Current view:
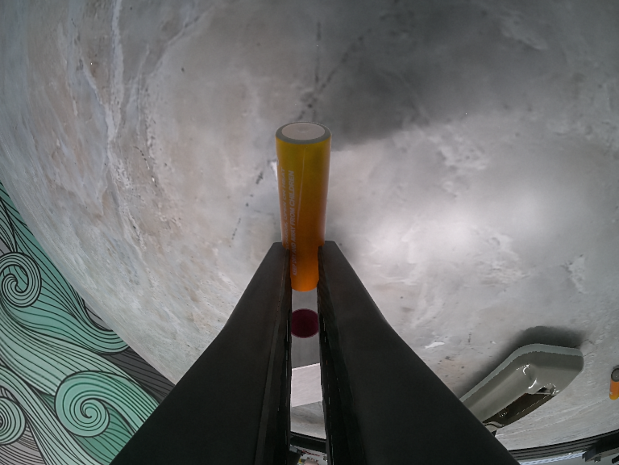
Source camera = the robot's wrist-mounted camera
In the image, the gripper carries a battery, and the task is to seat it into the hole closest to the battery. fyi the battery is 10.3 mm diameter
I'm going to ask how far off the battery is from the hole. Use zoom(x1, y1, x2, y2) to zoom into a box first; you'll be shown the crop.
zoom(140, 130, 430, 420)
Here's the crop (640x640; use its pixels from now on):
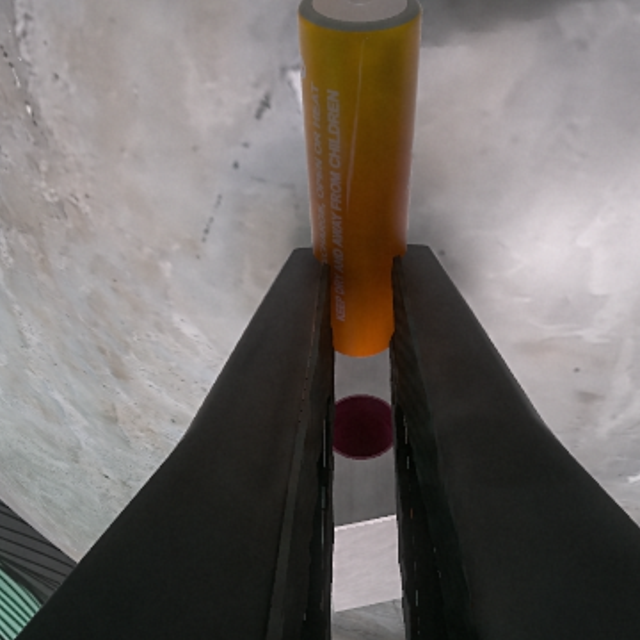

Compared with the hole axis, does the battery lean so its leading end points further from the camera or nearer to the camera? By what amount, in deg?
Further, 4°

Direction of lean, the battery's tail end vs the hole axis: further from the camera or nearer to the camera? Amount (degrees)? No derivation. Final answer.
Nearer, 4°

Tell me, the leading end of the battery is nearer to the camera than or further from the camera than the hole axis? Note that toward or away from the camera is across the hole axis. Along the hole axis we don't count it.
Nearer

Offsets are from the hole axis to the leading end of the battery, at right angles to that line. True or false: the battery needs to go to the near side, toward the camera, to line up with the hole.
False

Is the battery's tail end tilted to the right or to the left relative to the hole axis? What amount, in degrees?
0°
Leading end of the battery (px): (359, 331)
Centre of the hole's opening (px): (361, 425)
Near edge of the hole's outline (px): (361, 457)
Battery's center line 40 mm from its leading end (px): (359, 45)
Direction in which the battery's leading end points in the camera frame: [-0.01, 0.72, 0.69]
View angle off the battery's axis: 37°
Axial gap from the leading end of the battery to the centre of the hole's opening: 26.0 mm
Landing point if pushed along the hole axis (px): (361, 438)
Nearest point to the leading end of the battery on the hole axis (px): (358, 318)
